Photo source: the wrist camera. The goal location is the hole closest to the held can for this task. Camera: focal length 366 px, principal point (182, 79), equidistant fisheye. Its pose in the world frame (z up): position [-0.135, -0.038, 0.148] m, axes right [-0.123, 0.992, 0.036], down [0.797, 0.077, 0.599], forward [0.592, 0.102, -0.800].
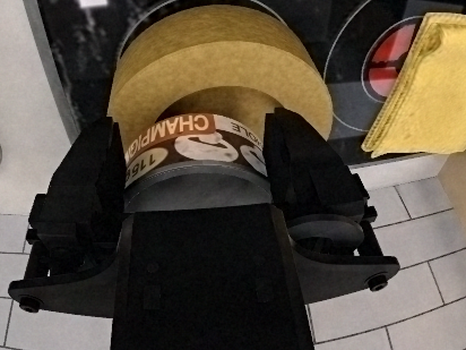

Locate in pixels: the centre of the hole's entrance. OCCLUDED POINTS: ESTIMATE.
(221, 142)

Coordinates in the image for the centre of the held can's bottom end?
(195, 171)

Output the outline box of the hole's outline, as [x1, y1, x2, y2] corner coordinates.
[149, 85, 291, 185]

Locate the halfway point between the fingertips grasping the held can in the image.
(193, 132)

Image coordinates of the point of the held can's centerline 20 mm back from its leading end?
(198, 206)

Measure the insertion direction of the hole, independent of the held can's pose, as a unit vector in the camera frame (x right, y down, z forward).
[-0.04, -0.60, 0.80]

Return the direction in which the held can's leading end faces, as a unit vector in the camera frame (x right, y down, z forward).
[-0.02, -0.50, 0.87]

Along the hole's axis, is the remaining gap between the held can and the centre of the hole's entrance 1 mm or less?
no

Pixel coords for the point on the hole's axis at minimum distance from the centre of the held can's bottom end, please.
(224, 162)

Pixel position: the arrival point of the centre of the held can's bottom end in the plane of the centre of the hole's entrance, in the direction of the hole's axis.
(194, 152)

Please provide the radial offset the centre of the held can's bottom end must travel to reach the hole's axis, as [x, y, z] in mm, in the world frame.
[-7.4, 11.6, 0.0]

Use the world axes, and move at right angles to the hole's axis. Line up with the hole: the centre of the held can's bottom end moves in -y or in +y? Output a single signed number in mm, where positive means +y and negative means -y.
12

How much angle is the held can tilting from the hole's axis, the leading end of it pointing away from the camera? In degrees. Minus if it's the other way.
7.1

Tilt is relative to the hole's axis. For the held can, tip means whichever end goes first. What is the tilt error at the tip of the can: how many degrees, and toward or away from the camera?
7.1° away from the camera

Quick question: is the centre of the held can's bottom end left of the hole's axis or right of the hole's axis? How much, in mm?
left, 13 mm

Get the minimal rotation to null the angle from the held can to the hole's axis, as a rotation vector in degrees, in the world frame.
[-2, 7, 0]

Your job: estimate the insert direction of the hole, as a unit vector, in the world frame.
[0.00, 0.00, -1.00]

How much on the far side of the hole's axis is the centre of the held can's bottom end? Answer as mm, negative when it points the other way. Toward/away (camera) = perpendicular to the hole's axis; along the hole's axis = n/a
4

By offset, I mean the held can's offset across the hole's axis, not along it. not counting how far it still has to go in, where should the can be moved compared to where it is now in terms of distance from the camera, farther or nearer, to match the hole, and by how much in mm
nearer, 4 mm
